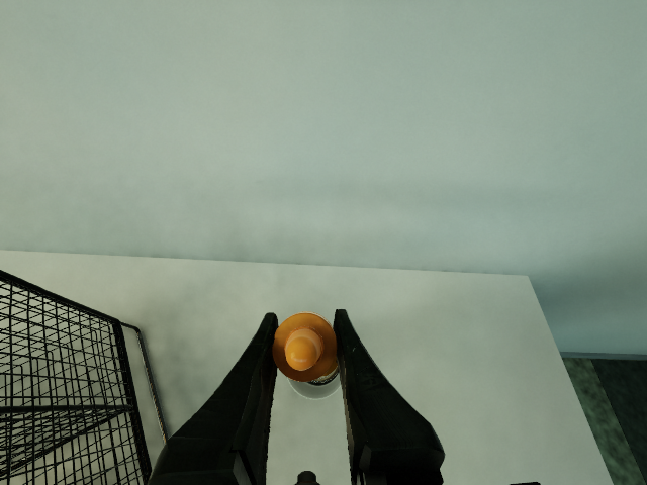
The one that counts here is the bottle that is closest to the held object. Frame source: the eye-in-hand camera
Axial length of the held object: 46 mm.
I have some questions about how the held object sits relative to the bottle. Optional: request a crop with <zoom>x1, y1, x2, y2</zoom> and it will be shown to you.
<zoom>200, 290, 340, 430</zoom>
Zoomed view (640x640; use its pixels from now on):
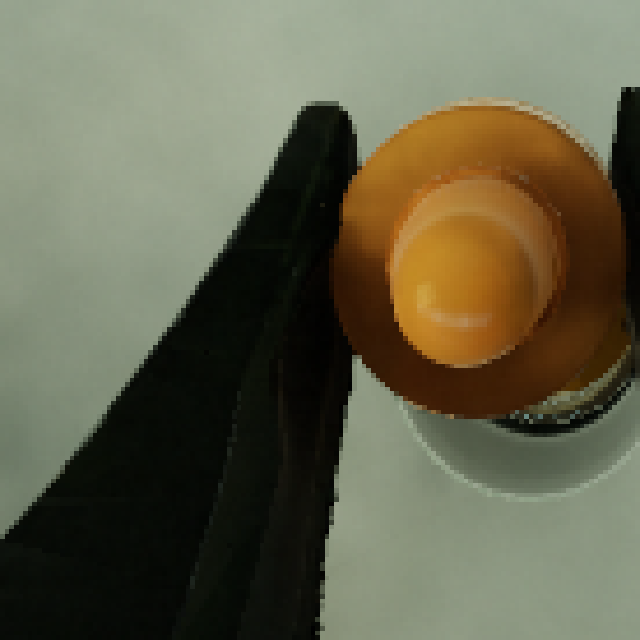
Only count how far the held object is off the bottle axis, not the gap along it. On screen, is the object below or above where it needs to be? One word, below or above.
above
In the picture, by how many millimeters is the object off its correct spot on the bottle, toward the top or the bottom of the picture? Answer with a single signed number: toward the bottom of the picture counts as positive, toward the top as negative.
-2 mm
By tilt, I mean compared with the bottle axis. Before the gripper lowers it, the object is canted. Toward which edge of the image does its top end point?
Left
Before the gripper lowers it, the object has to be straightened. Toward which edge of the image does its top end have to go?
Right
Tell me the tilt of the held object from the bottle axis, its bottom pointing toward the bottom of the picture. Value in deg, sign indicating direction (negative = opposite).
-14
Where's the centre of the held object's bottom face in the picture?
(486, 238)
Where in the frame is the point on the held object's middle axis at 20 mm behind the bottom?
(479, 259)
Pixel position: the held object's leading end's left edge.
(348, 236)
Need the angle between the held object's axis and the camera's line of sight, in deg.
6°
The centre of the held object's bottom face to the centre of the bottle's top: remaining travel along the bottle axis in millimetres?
Unclear when looking along the axis: about 34 to 54 mm. A side view would help.
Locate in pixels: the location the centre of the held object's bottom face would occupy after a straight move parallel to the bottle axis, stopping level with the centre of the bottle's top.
(484, 281)
